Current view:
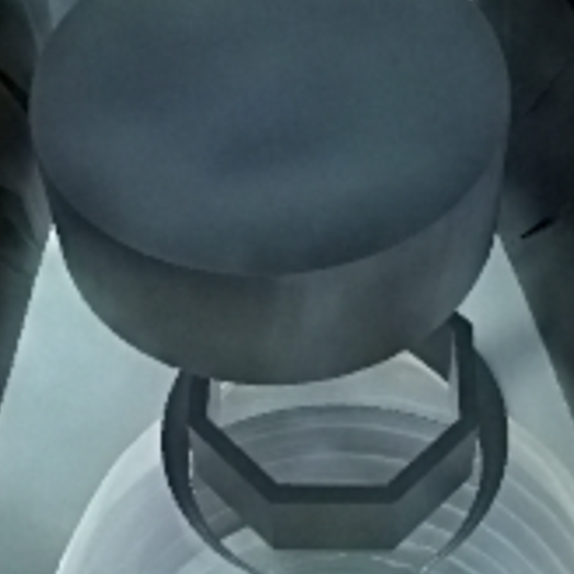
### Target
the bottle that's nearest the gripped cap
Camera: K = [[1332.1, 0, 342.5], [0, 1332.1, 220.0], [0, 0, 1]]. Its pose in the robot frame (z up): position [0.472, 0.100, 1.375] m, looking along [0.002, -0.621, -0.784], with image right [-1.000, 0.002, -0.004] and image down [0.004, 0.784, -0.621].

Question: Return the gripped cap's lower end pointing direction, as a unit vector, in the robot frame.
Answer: [0.00, -0.01, -1.00]
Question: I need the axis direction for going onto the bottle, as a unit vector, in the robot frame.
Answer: [0.00, 0.00, -1.00]
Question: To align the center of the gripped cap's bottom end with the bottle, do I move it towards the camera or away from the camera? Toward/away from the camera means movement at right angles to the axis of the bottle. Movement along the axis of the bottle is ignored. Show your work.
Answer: Lower end at [278, 199], bottle at [333, 372]
Gap along the axis ≈ 18.3 mm
Pushed straight on, it lands at [288, 355]
Its miss has a component of 19.6 px away from the camera
Scale that way ≈ 11.5 px/mm
Offset = 19.6 / 11.5 = 1.7 mm
Answer: towards
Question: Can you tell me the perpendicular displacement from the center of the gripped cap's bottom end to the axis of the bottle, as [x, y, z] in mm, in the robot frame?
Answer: [-3.3, 1.5, 0.0]
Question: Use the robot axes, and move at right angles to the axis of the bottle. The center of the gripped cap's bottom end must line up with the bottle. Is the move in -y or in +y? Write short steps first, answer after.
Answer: Move right ≈ 3.2 mm, along [-1.00, -0.05, 0.00]
Move away from the camera ≈ -1.7 mm, along [0.05, -1.00, 0.00]
y: 3.2 × -0.05 + -1.7 × -1.0 = 1.5 mm
Answer: +y
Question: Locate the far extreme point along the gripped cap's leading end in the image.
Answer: [274, 44]
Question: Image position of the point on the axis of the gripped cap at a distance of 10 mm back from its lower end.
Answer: [270, 90]
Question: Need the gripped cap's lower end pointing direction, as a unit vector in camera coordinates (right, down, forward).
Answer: [0.01, 0.61, 0.79]
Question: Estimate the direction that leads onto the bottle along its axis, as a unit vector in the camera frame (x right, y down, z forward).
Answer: [0.00, 0.62, 0.78]
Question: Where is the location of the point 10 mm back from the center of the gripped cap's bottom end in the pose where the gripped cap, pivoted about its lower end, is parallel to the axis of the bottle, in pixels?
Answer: [271, 89]
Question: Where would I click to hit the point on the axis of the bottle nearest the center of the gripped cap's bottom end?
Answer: [330, 217]
